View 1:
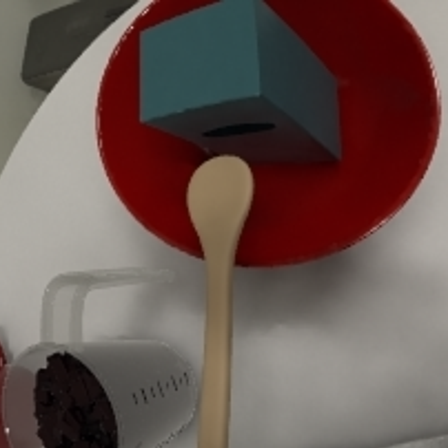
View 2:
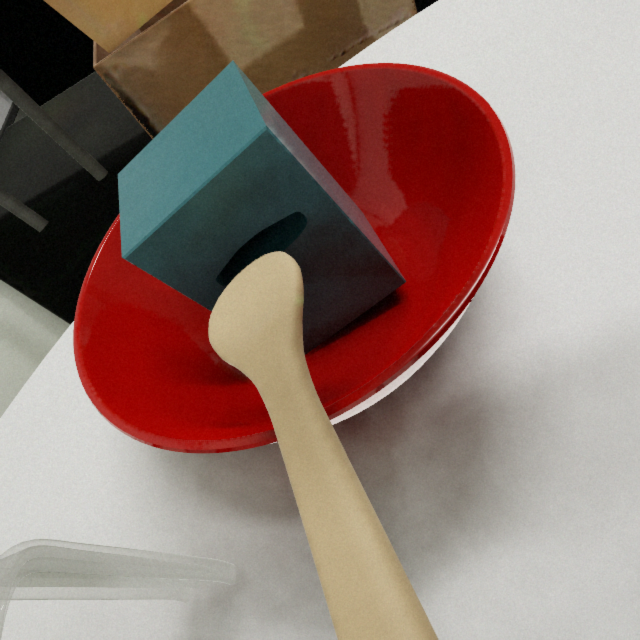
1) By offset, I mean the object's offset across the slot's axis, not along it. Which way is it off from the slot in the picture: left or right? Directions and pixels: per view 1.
Left
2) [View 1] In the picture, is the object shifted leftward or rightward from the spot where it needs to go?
It's shifted leftward.
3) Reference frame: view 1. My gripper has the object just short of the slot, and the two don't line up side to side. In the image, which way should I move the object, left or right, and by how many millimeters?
Right, 7.6 mm
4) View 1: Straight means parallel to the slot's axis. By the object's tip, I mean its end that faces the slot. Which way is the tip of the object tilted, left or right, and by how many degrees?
Left, 2 degrees
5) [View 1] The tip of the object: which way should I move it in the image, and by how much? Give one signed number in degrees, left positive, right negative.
-2°
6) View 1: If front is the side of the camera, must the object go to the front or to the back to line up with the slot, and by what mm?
To the back, 5.5 mm.
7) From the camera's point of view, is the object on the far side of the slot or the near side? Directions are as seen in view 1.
The near side
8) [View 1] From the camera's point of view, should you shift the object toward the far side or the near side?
The far side
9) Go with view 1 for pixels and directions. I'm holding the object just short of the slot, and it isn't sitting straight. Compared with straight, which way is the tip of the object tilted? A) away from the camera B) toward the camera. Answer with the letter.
A
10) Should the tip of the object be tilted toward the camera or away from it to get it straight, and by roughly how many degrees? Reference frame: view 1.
Toward the camera, 13°
